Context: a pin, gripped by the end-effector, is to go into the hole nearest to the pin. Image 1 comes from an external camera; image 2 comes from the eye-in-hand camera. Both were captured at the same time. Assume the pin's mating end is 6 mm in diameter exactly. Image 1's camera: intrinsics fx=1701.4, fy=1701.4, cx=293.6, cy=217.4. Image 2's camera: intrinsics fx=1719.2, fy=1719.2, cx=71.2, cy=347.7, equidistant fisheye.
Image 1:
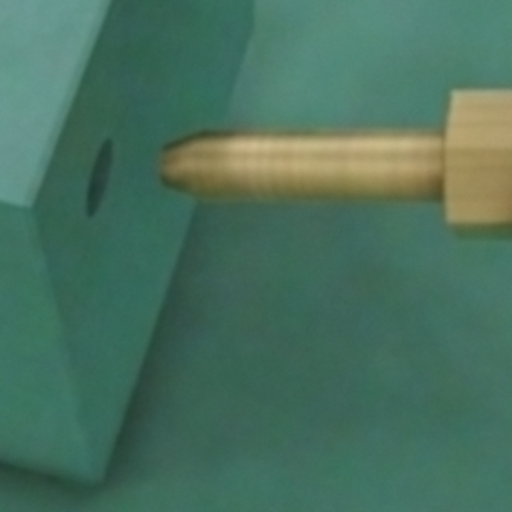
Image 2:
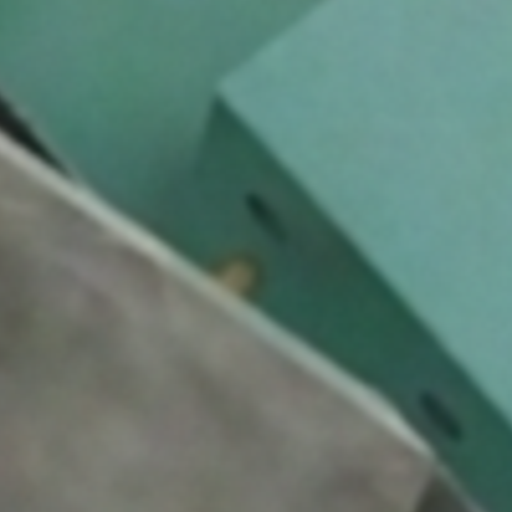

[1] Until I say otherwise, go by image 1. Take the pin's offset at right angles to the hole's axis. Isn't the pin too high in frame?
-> Yes

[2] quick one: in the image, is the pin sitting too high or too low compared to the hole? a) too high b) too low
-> a

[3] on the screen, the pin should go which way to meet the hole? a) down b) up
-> a

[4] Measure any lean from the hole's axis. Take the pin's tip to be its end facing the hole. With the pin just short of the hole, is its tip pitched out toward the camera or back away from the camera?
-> Back away from the camera

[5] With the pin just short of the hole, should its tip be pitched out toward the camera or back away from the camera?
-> Out toward the camera

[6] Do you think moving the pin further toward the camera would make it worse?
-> No

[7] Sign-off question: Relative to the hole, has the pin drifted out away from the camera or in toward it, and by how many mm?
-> Out away from the camera, 2 mm

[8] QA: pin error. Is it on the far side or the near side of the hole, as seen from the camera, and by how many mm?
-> Far side, 2 mm

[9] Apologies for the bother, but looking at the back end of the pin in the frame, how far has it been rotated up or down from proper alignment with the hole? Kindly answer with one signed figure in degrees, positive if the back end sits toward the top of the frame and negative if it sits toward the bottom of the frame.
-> +13°

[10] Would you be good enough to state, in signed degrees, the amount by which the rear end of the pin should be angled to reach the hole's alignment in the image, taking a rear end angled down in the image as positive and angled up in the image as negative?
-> +13°

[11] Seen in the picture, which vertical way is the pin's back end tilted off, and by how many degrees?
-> Up, 13°
